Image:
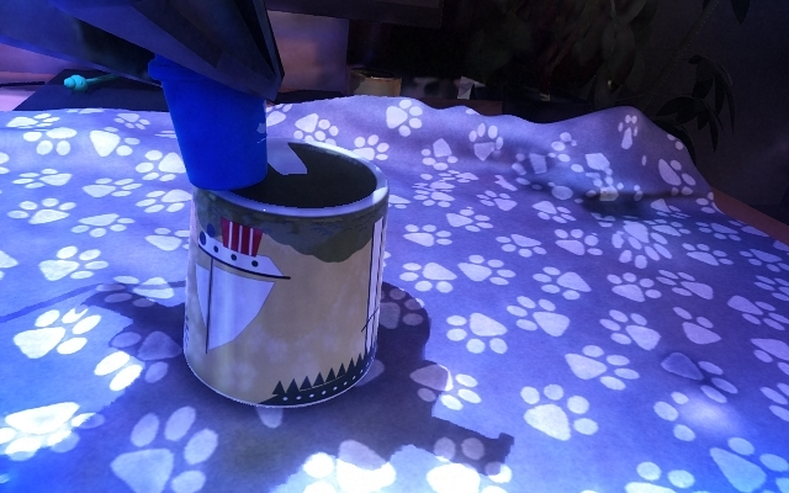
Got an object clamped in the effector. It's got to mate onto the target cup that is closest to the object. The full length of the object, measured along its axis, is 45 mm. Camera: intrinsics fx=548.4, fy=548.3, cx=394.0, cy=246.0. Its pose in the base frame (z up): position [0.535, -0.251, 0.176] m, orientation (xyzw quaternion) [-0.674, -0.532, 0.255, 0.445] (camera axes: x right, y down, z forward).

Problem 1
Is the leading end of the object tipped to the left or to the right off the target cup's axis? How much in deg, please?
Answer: 8° right
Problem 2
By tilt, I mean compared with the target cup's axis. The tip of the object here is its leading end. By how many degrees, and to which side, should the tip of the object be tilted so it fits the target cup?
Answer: 8° to the left
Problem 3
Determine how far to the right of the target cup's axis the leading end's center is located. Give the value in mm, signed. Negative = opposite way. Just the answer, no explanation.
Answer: -24
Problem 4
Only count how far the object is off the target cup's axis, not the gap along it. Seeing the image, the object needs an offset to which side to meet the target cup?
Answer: The right
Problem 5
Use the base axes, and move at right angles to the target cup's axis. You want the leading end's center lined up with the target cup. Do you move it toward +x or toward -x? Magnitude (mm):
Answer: 17 mm -x
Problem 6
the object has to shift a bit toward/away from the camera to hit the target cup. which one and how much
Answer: away, 20 mm
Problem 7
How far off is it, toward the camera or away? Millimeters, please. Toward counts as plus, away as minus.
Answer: +20 mm
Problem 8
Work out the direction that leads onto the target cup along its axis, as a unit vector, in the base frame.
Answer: [0.00, 0.00, -1.00]
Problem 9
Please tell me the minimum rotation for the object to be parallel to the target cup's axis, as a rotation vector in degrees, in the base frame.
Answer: [-7, 4, 0]
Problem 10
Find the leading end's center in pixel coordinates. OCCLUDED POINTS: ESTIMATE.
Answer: (229, 178)
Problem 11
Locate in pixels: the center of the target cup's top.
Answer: (294, 172)
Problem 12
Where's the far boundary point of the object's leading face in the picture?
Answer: (231, 166)
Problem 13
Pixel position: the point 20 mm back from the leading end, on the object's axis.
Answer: (220, 122)
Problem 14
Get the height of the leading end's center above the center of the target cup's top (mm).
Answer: 5
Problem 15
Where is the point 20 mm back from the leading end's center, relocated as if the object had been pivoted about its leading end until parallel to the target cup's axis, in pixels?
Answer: (228, 123)
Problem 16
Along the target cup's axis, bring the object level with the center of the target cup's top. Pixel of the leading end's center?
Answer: (229, 189)
